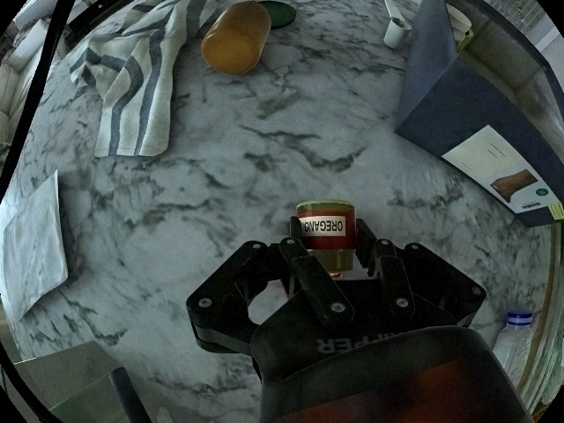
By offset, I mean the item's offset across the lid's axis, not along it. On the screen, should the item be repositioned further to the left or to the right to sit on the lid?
It should be repositioned further to the left.
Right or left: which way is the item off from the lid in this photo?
It's off to the right.
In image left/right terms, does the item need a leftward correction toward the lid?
Yes
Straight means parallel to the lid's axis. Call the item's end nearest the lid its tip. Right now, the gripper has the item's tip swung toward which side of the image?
Left
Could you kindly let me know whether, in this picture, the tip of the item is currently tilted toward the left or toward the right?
The tip is tilted toward the left.
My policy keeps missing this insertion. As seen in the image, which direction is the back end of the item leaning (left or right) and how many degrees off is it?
Right, 6 degrees
